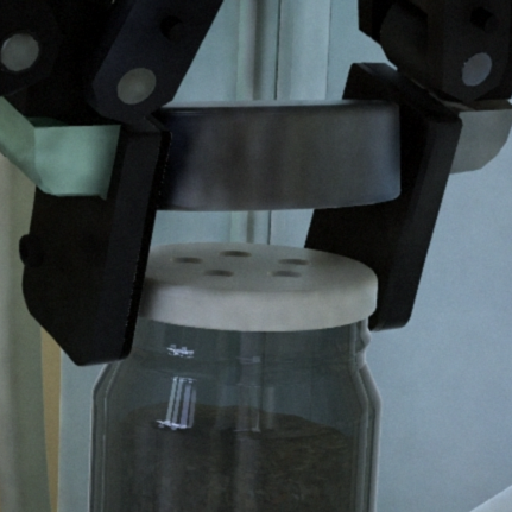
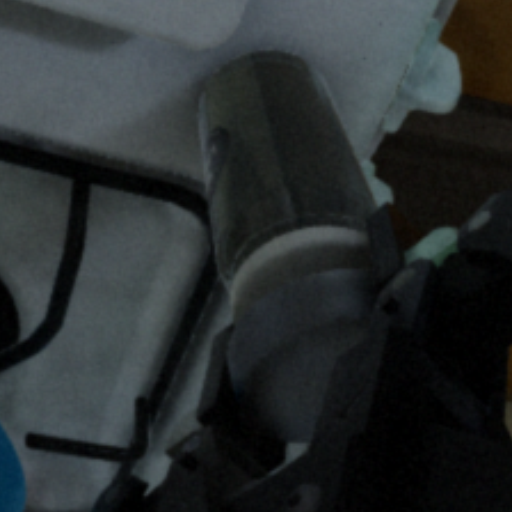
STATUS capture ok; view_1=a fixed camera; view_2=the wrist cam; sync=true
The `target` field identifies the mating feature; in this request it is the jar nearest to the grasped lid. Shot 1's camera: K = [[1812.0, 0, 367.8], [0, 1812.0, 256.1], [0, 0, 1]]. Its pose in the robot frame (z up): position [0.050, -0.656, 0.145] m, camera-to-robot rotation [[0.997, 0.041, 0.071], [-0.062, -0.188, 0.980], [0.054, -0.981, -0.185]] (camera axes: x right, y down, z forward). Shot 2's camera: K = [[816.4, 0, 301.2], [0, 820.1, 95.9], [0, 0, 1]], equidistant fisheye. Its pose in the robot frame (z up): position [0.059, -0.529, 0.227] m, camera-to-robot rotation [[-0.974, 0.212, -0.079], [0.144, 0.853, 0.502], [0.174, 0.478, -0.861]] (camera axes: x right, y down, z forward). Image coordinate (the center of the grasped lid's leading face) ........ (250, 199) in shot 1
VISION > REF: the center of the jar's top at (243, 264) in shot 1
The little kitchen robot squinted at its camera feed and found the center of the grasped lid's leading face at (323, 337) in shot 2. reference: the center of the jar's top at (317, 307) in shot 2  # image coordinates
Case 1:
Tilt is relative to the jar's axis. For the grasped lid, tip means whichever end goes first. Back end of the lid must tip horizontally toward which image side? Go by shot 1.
Right
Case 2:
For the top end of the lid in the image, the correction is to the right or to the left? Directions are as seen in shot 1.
right
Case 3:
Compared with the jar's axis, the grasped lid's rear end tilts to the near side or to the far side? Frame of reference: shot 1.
far side
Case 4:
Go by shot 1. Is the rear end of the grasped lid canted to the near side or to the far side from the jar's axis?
far side
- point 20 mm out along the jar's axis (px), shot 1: (249, 127)
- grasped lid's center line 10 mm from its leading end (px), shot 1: (248, 130)
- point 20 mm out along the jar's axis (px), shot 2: (335, 371)
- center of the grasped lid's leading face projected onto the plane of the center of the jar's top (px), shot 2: (315, 308)
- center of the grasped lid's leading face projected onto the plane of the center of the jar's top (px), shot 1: (247, 264)
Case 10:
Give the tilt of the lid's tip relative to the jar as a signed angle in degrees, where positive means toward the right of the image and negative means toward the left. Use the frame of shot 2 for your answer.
-3°
